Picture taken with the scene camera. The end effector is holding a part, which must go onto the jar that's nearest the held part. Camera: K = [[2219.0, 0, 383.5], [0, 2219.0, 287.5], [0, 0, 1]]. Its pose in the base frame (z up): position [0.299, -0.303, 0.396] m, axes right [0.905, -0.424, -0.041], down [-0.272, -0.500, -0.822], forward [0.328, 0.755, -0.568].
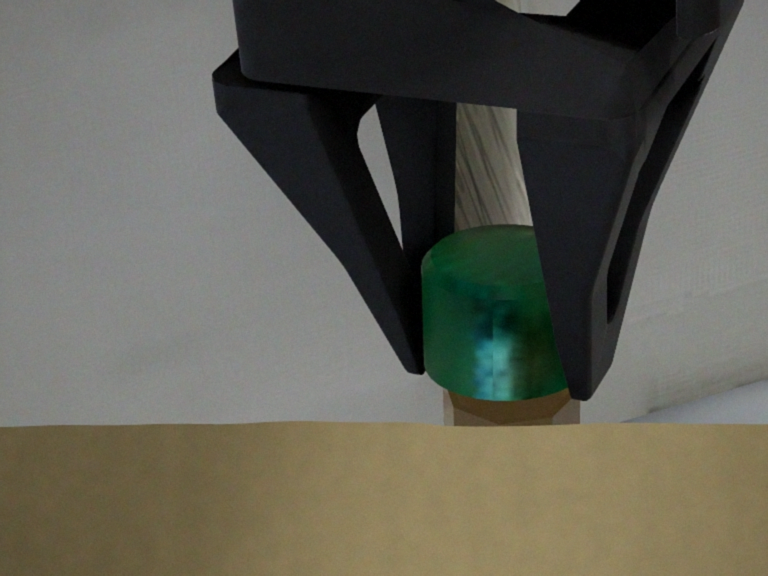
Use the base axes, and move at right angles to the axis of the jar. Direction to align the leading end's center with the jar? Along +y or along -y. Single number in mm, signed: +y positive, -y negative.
-0.4
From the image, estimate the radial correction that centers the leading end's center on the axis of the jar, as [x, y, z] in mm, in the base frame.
[0.8, -0.4, 0.0]
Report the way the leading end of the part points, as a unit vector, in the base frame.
[-0.06, -0.15, -0.99]
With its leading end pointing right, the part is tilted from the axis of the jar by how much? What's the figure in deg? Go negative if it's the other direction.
1
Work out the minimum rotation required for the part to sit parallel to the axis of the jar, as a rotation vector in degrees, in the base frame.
[8, -3, 0]
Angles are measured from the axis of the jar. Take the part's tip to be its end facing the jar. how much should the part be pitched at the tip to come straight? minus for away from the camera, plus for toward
-9°
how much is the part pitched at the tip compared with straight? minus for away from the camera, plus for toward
+9°
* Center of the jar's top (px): (511, 382)
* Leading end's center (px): (506, 361)
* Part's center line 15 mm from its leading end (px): (504, 291)
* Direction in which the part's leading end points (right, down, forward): [0.05, 0.90, 0.43]
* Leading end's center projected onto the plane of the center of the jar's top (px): (506, 382)
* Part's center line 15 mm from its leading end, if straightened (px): (505, 297)
